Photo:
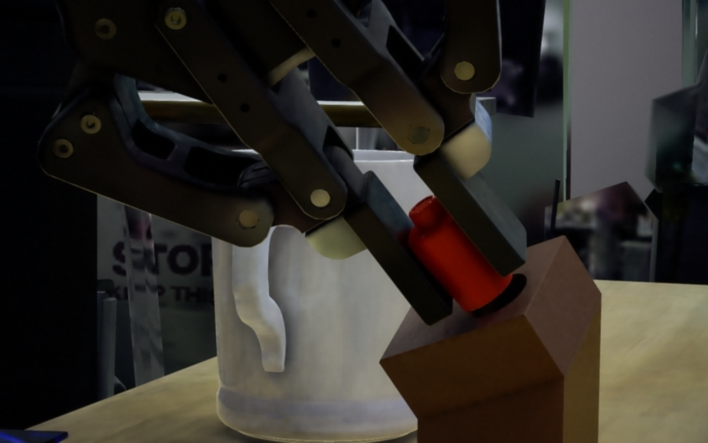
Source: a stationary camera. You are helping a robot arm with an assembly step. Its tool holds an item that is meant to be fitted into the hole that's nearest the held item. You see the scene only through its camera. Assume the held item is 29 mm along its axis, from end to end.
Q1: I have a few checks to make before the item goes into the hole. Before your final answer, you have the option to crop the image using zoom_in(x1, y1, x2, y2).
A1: zoom_in(390, 190, 610, 410)
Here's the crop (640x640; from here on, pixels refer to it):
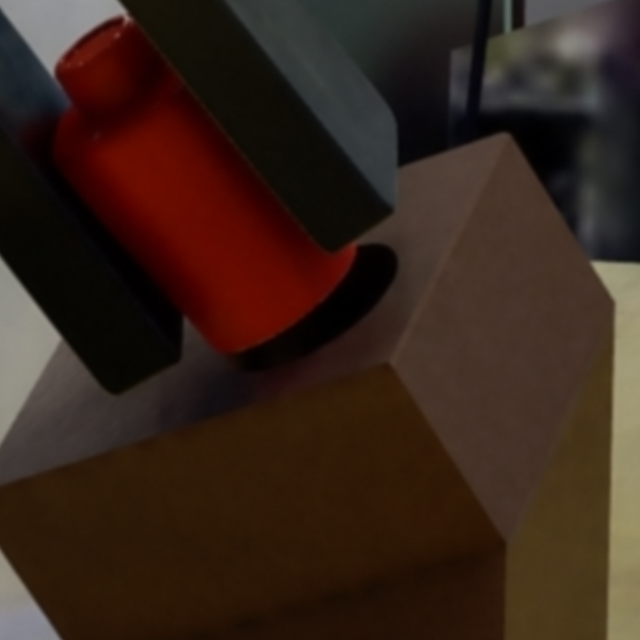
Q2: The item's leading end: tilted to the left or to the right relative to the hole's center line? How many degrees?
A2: Right, 4 degrees
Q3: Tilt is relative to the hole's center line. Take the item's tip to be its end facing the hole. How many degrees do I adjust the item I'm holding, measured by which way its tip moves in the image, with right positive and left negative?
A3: -4°
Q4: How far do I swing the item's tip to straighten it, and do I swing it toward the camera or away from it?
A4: 5°, away from the camera
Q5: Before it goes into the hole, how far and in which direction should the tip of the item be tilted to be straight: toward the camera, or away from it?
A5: 5° away from the camera
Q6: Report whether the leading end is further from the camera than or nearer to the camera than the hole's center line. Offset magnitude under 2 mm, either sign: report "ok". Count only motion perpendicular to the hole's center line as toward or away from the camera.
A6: Nearer
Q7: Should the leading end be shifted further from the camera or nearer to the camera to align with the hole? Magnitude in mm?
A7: Further, 3 mm
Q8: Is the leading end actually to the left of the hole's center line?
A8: Yes
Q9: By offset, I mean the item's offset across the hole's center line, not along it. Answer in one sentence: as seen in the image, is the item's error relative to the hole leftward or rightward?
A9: Its error is leftward.
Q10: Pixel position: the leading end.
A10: [284, 297]
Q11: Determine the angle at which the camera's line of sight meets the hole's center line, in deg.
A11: 67 degrees
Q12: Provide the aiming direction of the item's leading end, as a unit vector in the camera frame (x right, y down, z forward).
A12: [0.59, 0.77, 0.23]
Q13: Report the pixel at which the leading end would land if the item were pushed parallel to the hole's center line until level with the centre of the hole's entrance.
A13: [305, 328]
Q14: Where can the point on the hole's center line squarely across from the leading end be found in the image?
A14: [290, 275]
